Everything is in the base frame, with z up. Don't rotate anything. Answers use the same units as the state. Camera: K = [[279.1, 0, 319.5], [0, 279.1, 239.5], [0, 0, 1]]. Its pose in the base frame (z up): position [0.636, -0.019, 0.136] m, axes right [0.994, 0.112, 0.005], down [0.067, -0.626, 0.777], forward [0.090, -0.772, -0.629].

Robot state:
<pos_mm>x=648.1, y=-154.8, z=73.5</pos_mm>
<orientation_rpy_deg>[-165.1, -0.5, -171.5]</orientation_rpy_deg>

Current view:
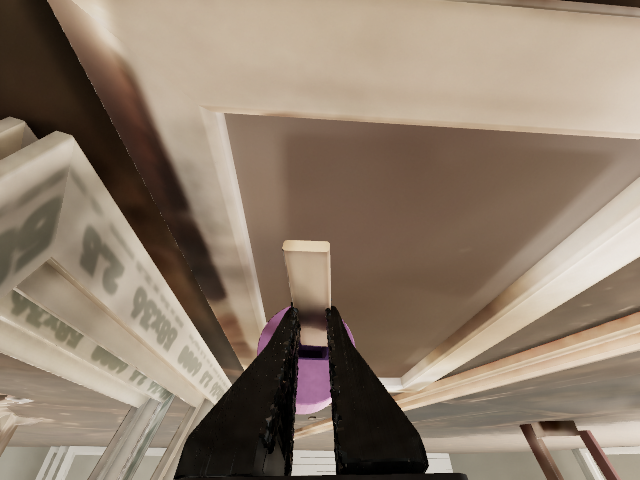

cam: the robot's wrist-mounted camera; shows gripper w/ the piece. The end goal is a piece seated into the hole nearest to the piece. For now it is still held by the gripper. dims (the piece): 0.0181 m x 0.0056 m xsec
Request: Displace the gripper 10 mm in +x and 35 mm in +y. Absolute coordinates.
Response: x=658.1, y=-119.8, z=73.5
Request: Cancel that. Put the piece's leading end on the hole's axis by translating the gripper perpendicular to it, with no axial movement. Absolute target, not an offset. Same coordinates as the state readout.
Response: x=643.8, y=-154.8, z=73.9
